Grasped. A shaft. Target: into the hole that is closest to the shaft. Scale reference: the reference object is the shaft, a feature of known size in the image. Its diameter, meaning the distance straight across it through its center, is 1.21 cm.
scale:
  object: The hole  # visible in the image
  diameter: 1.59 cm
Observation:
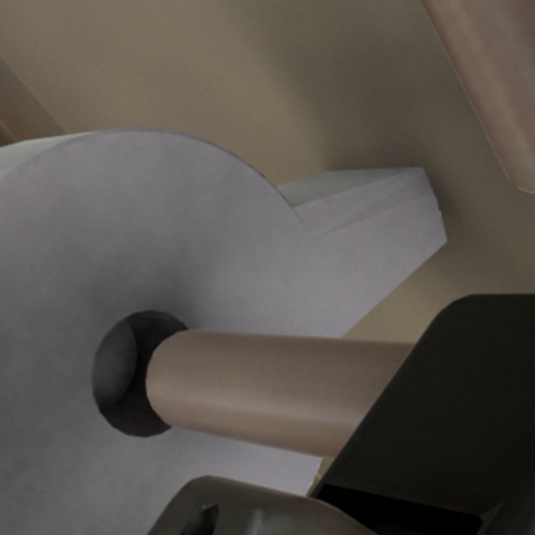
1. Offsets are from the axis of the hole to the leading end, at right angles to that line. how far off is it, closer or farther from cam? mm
farther, 2 mm
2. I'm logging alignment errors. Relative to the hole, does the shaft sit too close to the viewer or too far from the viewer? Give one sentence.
It sits too far from the viewer.
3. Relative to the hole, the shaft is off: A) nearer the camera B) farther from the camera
B
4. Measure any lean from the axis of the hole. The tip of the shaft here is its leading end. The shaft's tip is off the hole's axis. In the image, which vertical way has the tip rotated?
Down
